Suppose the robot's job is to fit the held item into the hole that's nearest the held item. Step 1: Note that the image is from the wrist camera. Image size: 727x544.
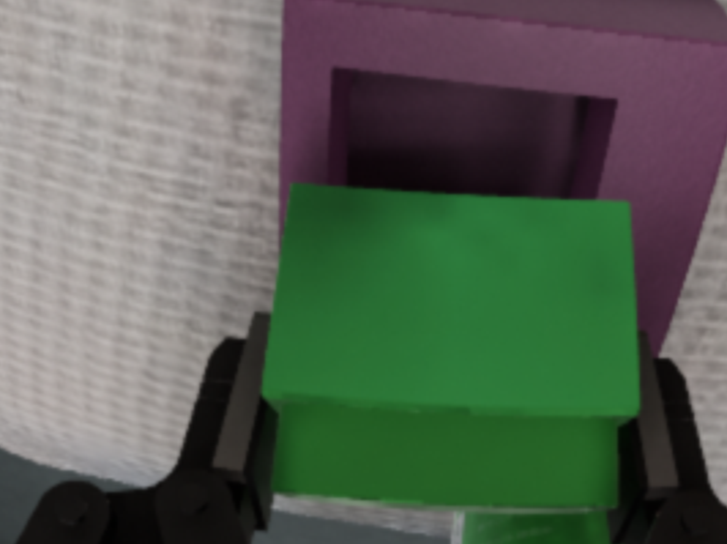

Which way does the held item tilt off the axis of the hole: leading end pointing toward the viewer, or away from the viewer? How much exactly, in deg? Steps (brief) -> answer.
If it were straight, the held item would be seen about 37° from end-on
It's seen about 69° from end-on
Its rear end leans 69 - 37 = 32° away from the viewer, so its leading end points toward the viewer
=> Toward, 32°

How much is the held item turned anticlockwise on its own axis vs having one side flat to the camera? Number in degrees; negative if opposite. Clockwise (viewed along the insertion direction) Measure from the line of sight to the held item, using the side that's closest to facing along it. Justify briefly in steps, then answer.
Across its leading end, its midline runs from x=308, y=242 to x=596, y=258
Square to the camera, that would run from x=308, y=244 to x=597, y=256
So it's rolled about 2° clockwise
=> -2

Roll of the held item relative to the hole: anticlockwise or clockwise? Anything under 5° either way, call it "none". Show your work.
Across its leading end, its midline runs from x=308, y=242 to x=596, y=258
Matched to the hole, that would run from x=307, y=240 to x=595, y=259
So it's rolled about 2° anticlockwise
=> none

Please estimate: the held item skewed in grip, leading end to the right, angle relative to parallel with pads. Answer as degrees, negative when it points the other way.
0

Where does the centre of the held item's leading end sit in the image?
x=453, y=252

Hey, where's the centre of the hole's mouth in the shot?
x=460, y=200

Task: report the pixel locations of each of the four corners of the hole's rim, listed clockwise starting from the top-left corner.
x=331, y=66, x=618, y=99, x=569, y=310, x=323, y=282

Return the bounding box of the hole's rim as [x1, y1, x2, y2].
[323, 66, 618, 310]

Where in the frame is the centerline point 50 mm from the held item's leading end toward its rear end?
x=440, y=493

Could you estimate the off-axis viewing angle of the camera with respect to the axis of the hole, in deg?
33°

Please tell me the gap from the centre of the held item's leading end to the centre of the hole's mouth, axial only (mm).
20.6 mm

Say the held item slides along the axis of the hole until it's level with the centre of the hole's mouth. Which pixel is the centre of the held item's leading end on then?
x=457, y=199

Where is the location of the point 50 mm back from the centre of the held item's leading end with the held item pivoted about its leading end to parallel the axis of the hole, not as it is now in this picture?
x=436, y=436
